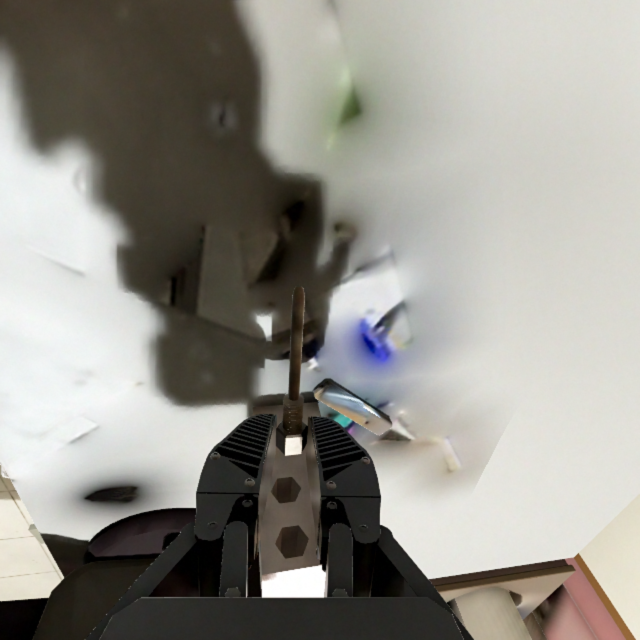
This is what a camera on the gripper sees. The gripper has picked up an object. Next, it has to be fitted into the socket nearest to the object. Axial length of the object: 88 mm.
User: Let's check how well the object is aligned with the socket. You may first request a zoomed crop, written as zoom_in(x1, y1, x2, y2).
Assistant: zoom_in(180, 300, 380, 500)
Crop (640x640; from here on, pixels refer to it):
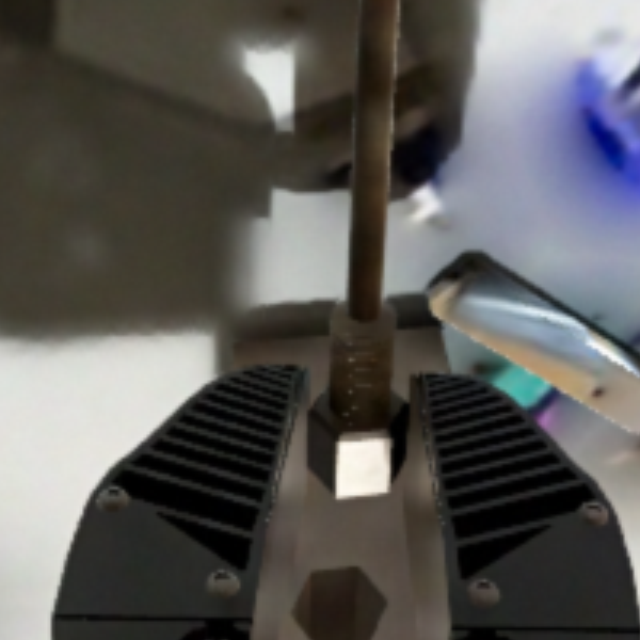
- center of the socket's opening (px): (339, 607)
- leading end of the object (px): (356, 466)
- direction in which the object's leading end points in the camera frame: [-0.07, 0.90, 0.44]
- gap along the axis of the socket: 34.6 mm
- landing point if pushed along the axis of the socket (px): (348, 590)
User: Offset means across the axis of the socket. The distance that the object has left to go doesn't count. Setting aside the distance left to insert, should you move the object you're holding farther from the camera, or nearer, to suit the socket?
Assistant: Nearer
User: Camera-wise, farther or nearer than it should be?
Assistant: Farther
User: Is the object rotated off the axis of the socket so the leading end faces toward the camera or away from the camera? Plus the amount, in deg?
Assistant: toward, 9°
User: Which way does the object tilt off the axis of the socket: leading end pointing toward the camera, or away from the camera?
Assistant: toward
